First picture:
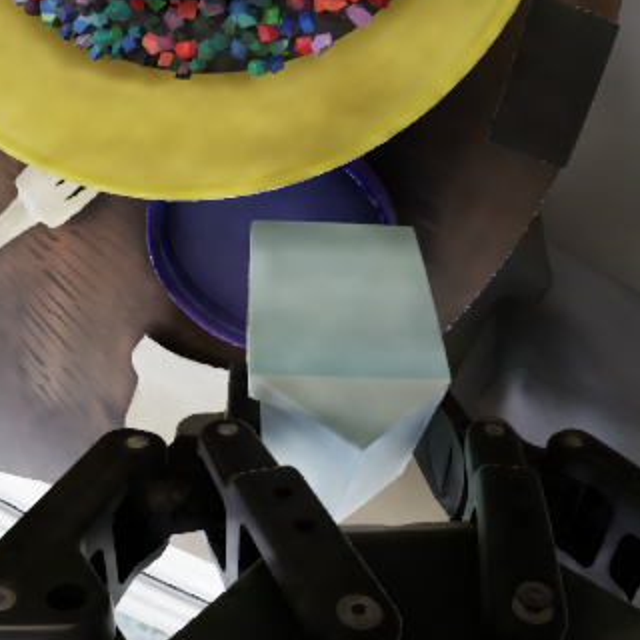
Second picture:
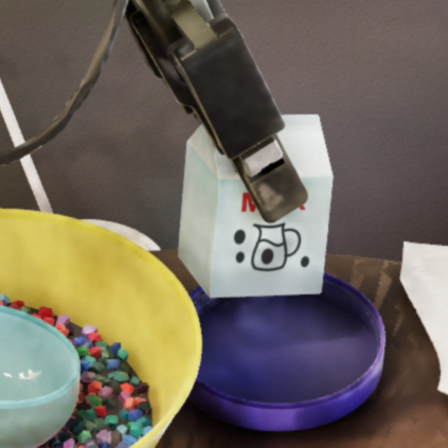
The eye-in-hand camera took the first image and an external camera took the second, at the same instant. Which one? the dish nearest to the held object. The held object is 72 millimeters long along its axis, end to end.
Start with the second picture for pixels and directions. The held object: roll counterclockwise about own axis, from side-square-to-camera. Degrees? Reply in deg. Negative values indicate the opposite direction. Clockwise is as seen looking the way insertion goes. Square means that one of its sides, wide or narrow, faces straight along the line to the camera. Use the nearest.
19
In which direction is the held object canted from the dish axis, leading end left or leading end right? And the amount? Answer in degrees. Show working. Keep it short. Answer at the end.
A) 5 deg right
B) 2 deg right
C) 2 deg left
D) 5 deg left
Leading end at x=248, y=275
30 mm back along its center line: x=253, y=210
If it were straight, that would be at x=248, y=221
The difference has a component of 5.6 px right
At about 2.35 px/mm, that's 5.6 / 2.35 = 2.4 mm
Its tail end leans asin(2.4 / 30) = 5° that way, so its leading end points left
Final answer: D
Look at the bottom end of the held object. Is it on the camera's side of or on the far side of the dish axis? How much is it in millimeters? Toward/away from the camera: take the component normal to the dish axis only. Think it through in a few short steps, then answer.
The second picture: leading end at x=248, y=275, dish at x=276, y=332
The first picture: leading end at x=323, y=281, dish at x=264, y=256
Let g be the gap along the axis, d the offset away from the second picture's camera, and s the offset to the right in the second picture
s ≈ -12.2 mm
In the second picture it looks 24.5 mm out along the axis: 0.75 g + 0.66 d = 24.5
In the first picture it looks 20.3 mm across the axis (right is positive): 1.0 d + 0.04 s = 20.3
Solving: g = 14.4 mm, d = 20.8 mm
Final answer: far side, 20.8 mm
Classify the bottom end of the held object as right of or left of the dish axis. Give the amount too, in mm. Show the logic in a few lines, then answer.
Leading end at x=248, y=275, dish at x=276, y=332
Gap along the axis ≈ 14.2 mm
Pushed straight in, it lands at x=248, y=300
Its miss has a component of 28.2 px left
Scale that way ≈ 2.32 px/mm
Offset = 28.2 / 2.32 = 12.2 mm
Final answer: left, 12.2 mm
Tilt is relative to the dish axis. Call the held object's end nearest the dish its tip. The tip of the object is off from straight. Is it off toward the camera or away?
toward
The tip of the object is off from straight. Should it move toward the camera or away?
away
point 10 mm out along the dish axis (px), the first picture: x=256, y=272
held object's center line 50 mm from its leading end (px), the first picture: x=332, y=418
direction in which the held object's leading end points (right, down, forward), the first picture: [0.07, -0.78, 0.62]
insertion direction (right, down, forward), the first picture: [0.35, -0.63, 0.70]
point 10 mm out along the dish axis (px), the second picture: x=276, y=315
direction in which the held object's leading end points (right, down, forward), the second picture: [-0.06, 0.94, 0.33]
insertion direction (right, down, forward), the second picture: [0.03, 0.79, 0.61]
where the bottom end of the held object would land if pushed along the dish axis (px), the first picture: x=332, y=257
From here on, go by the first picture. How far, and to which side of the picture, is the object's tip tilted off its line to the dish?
18° to the left
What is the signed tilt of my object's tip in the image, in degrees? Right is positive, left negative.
-18°
